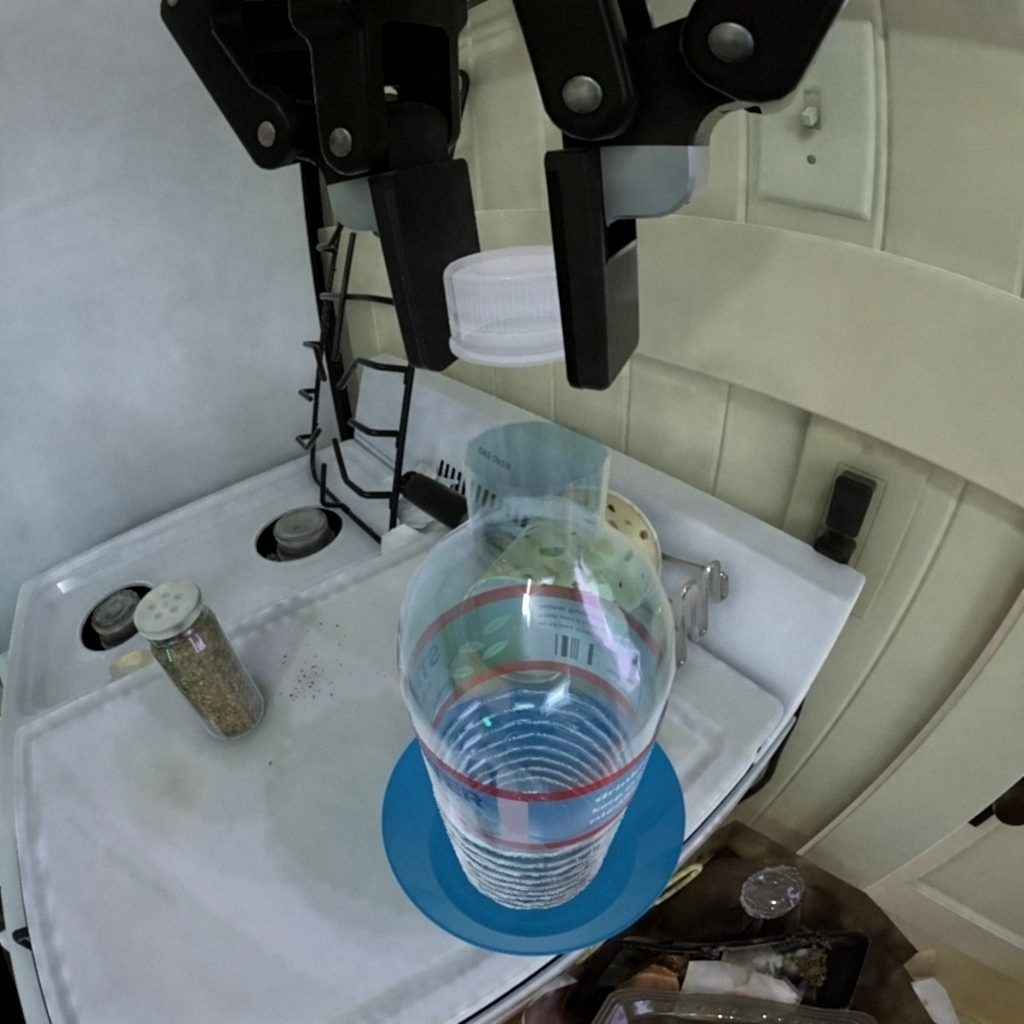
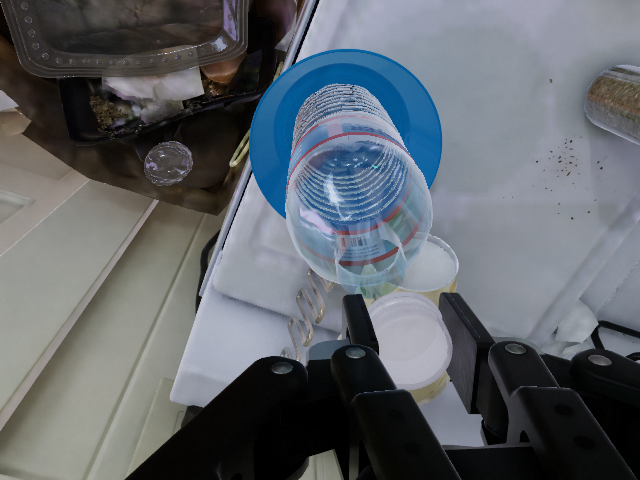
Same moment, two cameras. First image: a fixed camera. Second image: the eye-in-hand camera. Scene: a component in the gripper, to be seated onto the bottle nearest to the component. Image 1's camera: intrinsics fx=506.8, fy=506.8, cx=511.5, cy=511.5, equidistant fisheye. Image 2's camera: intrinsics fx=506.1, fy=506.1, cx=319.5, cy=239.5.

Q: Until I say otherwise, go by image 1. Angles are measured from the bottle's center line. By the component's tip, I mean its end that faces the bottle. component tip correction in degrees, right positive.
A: -3
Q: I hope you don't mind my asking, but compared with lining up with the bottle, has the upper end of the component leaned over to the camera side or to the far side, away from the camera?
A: Camera side
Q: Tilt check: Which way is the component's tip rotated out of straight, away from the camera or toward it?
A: The tip is rotated 6° away from the camera.
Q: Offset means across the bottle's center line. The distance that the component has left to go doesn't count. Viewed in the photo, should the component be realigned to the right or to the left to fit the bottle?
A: Right
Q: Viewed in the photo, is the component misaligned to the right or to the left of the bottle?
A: Left
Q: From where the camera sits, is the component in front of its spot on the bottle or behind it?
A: behind
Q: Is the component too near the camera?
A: No
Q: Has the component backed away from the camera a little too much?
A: Yes
